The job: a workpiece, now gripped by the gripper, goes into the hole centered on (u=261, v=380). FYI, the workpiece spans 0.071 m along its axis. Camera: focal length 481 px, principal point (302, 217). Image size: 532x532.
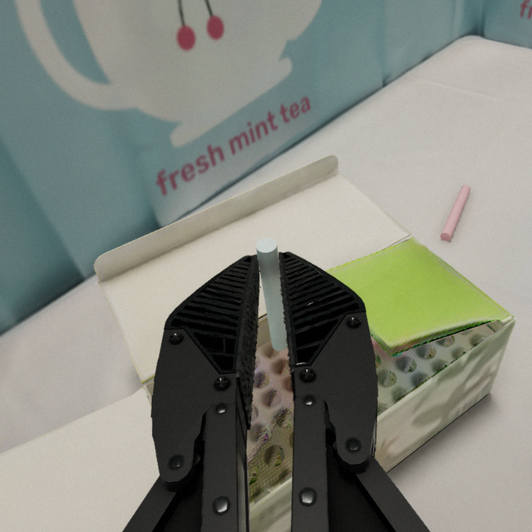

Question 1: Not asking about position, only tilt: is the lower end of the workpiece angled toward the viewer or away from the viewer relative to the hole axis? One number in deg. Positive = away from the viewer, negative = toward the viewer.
+1

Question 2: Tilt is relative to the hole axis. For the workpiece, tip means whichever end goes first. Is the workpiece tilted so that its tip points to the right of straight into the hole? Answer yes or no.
no

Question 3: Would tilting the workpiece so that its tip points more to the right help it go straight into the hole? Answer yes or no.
yes

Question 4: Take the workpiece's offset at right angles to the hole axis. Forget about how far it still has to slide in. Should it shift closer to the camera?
Yes

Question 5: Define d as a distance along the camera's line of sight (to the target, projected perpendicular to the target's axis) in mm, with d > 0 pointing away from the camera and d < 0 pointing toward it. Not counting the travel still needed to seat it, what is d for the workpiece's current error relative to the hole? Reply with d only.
3.2
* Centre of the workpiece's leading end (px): (280, 344)
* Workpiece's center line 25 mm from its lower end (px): (275, 314)
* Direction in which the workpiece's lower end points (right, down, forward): [0.05, 0.75, 0.66]
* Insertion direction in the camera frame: [0.08, 0.75, 0.66]
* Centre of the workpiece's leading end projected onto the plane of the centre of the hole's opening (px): (284, 369)
